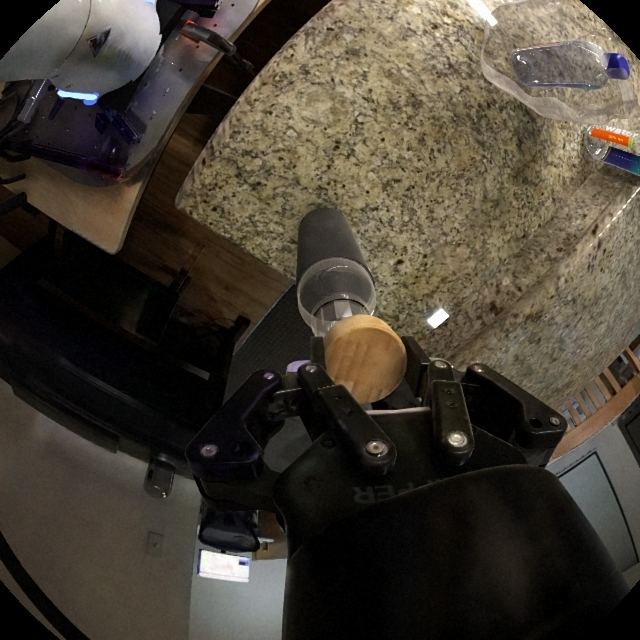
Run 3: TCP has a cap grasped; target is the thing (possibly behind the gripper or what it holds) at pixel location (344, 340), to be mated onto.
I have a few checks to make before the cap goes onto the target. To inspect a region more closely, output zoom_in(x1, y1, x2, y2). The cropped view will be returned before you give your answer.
zoom_in(290, 270, 430, 410)
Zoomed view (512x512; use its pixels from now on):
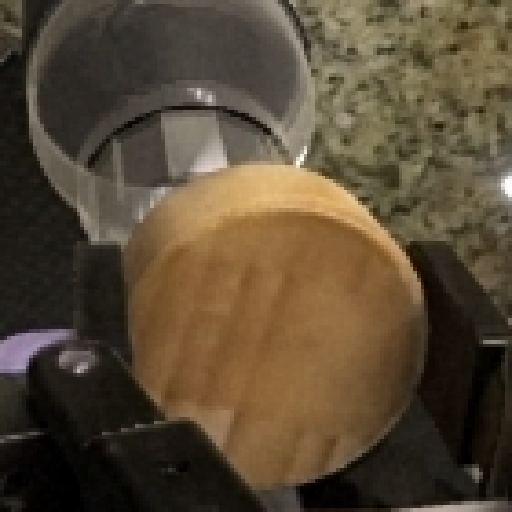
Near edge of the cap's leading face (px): (224, 165)
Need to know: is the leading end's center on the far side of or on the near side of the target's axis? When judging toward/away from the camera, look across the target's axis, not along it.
Near side
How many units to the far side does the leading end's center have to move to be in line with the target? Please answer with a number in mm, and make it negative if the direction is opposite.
9.2
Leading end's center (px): (254, 300)
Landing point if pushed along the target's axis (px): (234, 213)
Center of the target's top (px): (198, 256)
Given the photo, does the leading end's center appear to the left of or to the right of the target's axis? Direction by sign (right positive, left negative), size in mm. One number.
8.5
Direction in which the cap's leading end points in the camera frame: [-0.03, -0.26, 0.96]
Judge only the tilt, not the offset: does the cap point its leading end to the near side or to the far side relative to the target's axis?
Far side
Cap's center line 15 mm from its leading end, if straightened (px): (268, 364)
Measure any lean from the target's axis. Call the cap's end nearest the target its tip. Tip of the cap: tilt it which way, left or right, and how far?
3° to the right
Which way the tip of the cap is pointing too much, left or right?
It points too much to the left.
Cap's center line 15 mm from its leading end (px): (269, 335)
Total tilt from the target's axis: 22°
